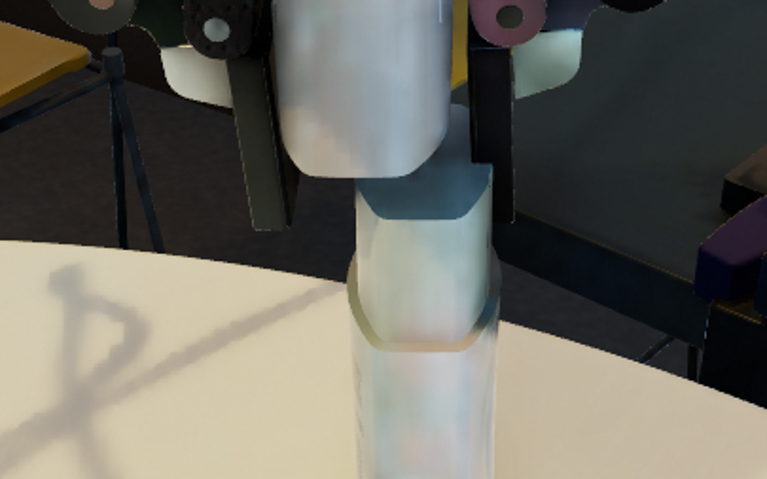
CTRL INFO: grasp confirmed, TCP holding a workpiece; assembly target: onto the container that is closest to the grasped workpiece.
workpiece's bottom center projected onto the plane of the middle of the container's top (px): [367, 157]
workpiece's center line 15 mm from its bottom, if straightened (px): [362, 40]
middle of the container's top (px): [423, 157]
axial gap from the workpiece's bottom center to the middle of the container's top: 7.5 mm

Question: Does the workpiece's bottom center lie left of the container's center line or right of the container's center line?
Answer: left

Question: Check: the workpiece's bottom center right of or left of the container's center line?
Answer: left
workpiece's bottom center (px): [365, 119]

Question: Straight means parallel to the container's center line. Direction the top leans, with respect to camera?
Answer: Away from the camera.

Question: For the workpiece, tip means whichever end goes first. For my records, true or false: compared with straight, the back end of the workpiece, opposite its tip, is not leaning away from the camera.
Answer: False
